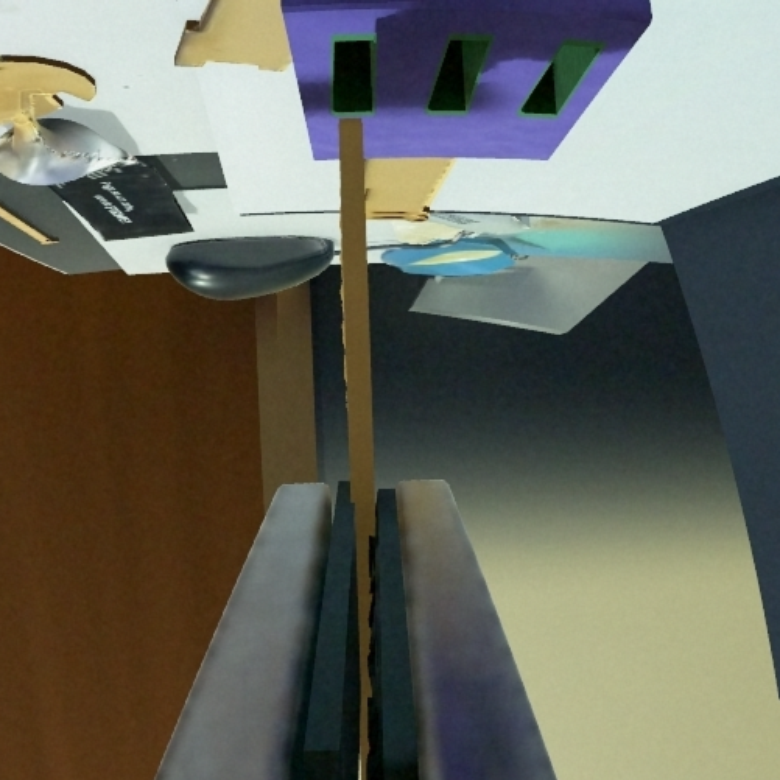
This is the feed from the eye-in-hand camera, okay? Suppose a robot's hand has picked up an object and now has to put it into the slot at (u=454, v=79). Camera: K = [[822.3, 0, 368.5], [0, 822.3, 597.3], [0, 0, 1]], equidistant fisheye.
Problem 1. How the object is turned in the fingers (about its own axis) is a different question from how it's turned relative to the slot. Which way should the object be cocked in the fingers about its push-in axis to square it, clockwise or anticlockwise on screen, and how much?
anticlockwise, 2°

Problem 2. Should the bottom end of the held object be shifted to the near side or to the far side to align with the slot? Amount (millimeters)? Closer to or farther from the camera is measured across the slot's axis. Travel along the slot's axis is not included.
Far side, 4.8 mm

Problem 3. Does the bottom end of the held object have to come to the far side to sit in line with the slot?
Yes

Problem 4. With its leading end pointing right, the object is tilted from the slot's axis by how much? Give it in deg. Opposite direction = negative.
0

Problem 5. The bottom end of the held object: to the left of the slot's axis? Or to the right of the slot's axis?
Left

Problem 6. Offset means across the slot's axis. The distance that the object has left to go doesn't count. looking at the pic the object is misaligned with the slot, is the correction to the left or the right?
to the right

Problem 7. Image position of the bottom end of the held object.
(350, 132)

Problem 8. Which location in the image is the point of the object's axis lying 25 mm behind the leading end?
(356, 337)

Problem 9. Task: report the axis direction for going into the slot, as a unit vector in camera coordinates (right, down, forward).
[-0.03, -0.98, -0.22]

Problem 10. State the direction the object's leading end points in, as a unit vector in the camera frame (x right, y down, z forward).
[-0.03, -0.97, -0.22]

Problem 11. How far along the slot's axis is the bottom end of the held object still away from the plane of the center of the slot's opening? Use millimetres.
8.8 mm

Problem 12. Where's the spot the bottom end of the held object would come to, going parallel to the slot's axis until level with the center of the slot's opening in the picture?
(348, 67)
